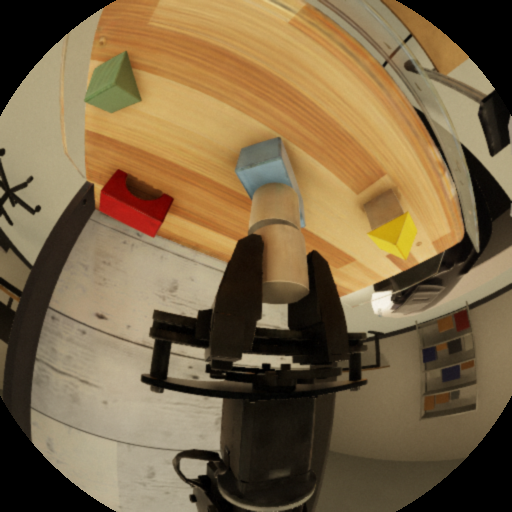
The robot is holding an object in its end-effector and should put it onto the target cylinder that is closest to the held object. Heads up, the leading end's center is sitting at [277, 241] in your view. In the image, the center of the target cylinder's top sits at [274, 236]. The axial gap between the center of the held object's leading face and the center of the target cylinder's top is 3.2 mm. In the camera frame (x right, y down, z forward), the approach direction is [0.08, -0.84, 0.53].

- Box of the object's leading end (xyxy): [250, 223, 304, 255]
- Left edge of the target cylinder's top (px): [247, 236]
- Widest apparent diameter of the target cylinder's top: 53 px
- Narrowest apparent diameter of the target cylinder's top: 33 px
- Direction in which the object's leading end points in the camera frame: [0.05, -0.85, 0.53]
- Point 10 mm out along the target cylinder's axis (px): [273, 252]
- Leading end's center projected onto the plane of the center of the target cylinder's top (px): [277, 236]
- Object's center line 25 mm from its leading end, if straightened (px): [276, 285]
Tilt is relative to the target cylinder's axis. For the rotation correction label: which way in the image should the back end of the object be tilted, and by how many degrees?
Left, 1.8°
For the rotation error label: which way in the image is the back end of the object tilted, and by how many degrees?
Right, 1.8°
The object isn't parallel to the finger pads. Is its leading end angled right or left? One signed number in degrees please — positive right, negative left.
0.1
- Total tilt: 1.9°
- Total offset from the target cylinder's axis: 1.8 mm
